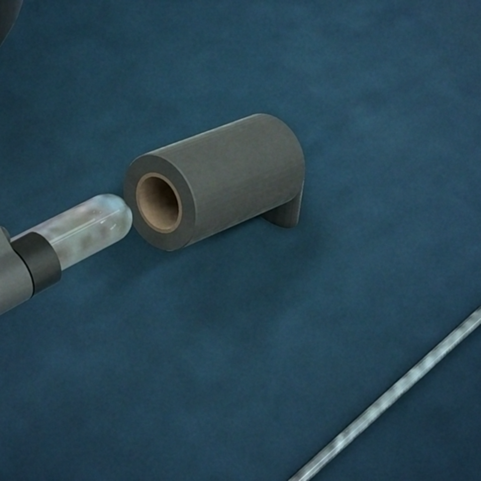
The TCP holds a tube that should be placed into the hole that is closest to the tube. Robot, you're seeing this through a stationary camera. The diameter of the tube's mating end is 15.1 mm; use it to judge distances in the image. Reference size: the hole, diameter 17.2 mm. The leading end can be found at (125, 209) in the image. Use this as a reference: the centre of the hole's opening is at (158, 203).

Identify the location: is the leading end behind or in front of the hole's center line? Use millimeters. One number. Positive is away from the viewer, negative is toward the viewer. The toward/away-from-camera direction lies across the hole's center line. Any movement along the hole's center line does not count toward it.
2
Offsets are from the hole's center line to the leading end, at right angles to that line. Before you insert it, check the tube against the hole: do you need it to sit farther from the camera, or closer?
Closer
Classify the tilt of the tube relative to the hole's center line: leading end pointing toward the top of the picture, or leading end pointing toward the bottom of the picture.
up
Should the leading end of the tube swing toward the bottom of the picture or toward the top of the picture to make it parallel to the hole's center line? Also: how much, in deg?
5 deg down
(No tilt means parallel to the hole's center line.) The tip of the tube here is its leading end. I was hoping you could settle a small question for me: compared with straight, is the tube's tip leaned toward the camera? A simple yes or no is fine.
Yes
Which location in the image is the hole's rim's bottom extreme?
(168, 228)
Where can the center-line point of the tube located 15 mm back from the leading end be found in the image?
(88, 227)
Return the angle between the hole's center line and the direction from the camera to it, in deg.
48
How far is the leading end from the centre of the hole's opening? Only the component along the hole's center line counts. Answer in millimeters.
12 mm
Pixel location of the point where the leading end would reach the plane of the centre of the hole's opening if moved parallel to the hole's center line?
(153, 198)
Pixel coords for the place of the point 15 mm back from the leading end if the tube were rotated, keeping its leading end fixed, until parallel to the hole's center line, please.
(90, 222)
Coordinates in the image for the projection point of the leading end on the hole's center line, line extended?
(131, 213)
